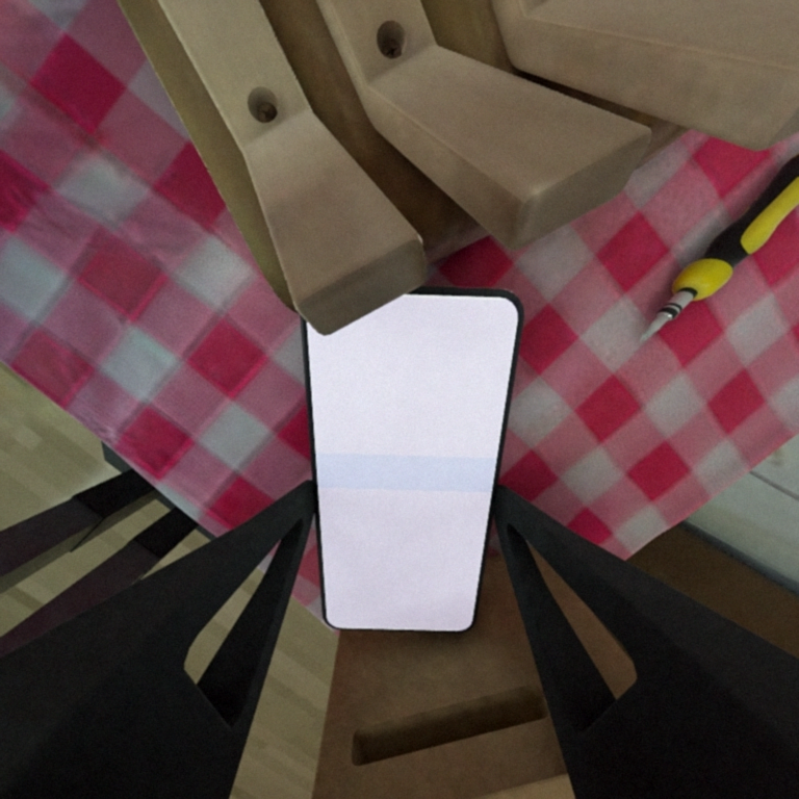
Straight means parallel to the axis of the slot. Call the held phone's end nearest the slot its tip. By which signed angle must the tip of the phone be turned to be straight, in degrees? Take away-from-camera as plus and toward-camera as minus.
-8°
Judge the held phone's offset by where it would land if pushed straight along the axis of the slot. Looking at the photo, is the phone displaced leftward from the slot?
Yes
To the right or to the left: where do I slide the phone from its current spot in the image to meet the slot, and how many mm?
To the right, 8.5 mm
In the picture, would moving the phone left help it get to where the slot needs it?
No
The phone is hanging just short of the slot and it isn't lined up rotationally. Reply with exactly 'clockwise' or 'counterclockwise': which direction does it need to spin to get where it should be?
counterclockwise
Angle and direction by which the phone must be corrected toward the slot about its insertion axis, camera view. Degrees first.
4° counterclockwise
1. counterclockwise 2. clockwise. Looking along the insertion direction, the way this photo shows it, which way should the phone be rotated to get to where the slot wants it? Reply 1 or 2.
1
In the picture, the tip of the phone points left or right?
left
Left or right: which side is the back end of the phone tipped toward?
Right
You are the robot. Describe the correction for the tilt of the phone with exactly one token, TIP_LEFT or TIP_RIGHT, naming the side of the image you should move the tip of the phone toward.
TIP_RIGHT
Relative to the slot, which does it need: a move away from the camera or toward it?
toward
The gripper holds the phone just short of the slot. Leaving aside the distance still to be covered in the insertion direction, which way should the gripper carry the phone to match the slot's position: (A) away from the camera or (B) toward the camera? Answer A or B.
B
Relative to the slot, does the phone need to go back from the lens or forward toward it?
Forward toward the lens, 35.2 mm.
